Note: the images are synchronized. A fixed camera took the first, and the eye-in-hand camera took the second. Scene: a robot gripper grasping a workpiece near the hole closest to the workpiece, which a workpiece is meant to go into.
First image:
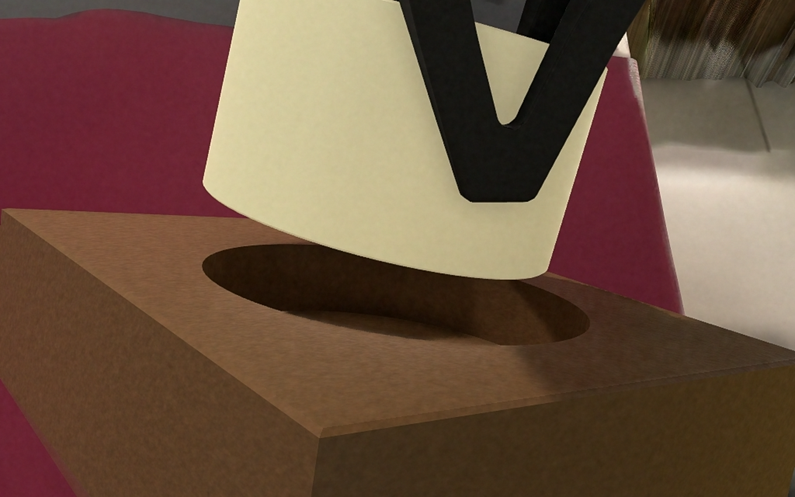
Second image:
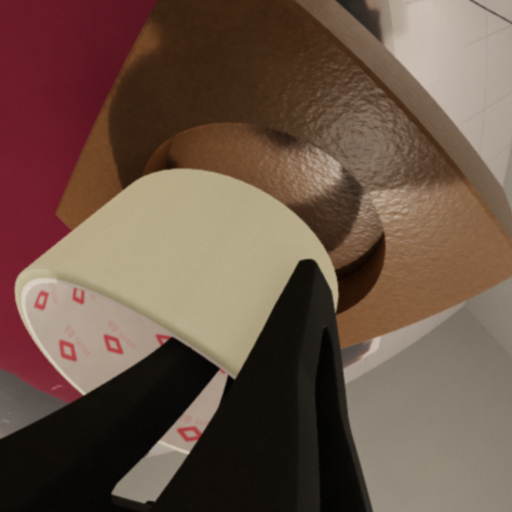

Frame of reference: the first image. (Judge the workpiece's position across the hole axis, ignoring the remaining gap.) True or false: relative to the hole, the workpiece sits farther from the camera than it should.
True

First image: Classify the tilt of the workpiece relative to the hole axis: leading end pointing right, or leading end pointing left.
Left

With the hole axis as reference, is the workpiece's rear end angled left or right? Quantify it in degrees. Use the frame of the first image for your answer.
Right, 6°

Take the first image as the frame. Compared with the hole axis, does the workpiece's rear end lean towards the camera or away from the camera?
Towards

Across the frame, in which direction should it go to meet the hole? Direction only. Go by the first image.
right

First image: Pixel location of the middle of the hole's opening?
(397, 285)

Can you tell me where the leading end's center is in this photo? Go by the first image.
(377, 220)

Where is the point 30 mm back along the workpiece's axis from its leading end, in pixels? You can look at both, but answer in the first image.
(408, 99)

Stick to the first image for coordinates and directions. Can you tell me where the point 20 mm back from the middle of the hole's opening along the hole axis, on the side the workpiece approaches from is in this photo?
(410, 201)

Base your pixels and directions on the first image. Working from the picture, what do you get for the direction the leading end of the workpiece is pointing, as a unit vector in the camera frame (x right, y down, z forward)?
[-0.25, 0.95, 0.21]

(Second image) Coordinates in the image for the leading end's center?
(211, 280)

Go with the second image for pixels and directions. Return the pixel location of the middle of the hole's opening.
(251, 243)

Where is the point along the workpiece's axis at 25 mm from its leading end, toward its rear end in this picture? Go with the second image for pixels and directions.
(177, 333)

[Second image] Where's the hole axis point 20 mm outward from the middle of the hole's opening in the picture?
(227, 286)

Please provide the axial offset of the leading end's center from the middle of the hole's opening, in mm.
13 mm

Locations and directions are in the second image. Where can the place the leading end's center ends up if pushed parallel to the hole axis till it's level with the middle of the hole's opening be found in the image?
(227, 254)

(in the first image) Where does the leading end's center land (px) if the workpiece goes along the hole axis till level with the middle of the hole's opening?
(369, 272)

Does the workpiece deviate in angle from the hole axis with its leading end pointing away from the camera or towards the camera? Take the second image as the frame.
Away

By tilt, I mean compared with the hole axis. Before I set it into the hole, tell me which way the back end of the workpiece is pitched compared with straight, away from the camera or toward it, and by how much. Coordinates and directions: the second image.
Toward the camera by 6°
